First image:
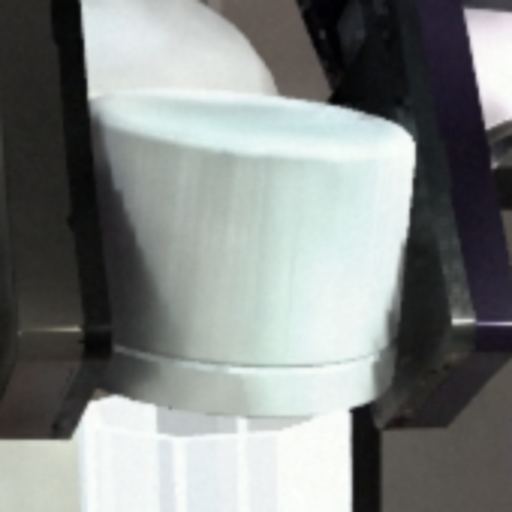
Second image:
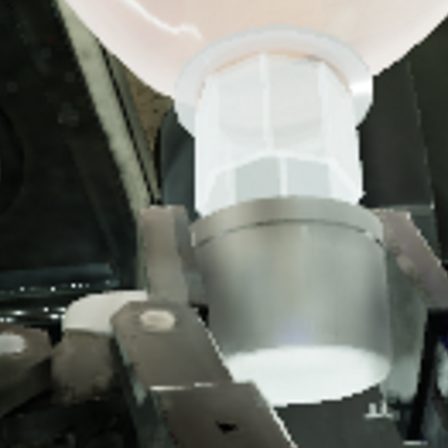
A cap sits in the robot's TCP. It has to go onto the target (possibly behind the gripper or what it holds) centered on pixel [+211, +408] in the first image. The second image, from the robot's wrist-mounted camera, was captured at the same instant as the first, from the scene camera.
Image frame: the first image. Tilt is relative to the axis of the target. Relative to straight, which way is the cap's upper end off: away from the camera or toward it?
Its upper end is off toward the camera.
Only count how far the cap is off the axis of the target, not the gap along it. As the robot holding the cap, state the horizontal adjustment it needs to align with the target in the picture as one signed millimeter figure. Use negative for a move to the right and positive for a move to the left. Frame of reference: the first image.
+1.5 mm
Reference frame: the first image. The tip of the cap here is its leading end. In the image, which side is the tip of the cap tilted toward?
Left
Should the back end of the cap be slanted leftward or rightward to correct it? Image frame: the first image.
It should be slanted leftward.
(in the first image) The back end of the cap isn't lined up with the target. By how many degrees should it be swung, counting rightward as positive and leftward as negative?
-6°
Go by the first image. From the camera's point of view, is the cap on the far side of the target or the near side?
The near side
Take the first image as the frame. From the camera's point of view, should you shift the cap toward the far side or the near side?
The far side
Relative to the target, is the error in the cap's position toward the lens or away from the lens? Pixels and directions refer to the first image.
Toward the lens
